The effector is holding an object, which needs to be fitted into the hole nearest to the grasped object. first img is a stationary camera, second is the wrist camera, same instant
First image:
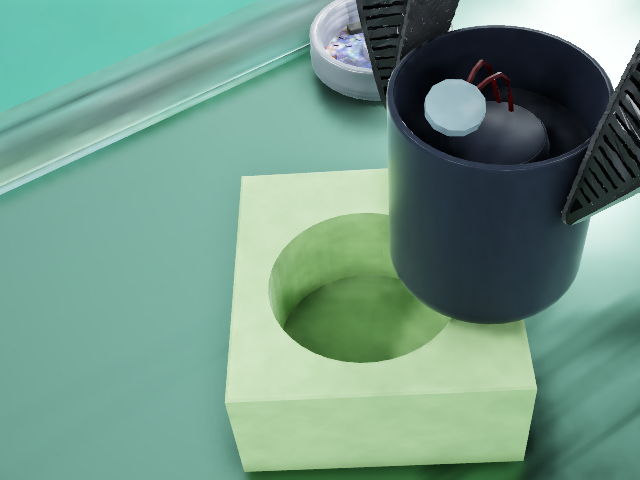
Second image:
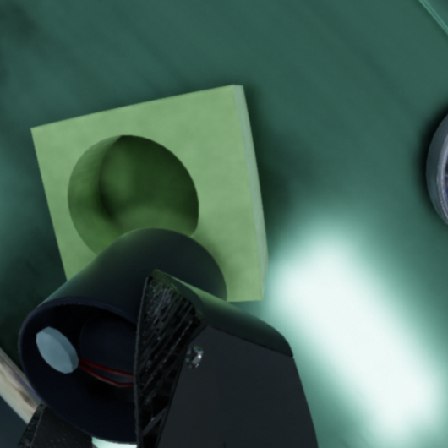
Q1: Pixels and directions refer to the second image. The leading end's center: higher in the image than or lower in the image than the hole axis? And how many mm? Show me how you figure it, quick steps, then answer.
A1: Leading end at [161, 288], hole at [129, 205]
Gap along the axis ≈ 2.8 mm
Pushed straight in, it lands at [163, 286]
Its miss has a component of 75.3 px down in the image
Scale that way ≈ 2.0 px/mm
Offset = 75.3 / 2.0 = 37.6 mm
Answer: lower, 37.6 mm

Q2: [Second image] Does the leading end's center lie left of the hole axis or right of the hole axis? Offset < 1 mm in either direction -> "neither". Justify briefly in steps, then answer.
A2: Leading end at [161, 288], hole at [129, 205]
Gap along the axis ≈ 2.8 mm
Pushed straight in, it lands at [163, 286]
Its miss has a component of 36.6 px right
Scale that way ≈ 2.09 px/mm
Offset = 36.6 / 2.09 = 17.5 mm
Answer: right

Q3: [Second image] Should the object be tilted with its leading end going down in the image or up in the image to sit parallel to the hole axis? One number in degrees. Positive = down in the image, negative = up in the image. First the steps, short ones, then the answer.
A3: Leading end at [161, 288]
50 mm back along its center line: [119, 349]
If it were straight, that would be at [119, 349]
The difference has a component of 0.7 px down in the image
At about 2.14 px/mm, that's 0.7 / 2.14 = 0.3 mm
Its tail end leans asin(0.3 / 50) = 0° that way
Answer: 0
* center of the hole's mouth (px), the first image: [363, 282]
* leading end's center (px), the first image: [483, 251]
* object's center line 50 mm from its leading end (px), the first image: [494, 140]
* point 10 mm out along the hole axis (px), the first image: [362, 263]
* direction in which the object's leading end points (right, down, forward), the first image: [0.07, 0.66, 0.75]
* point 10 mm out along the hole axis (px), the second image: [120, 212]
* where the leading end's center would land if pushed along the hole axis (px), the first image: [482, 256]

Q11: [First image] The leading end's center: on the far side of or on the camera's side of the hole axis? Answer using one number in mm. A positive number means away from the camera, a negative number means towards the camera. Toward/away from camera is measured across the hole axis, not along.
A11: 12.4
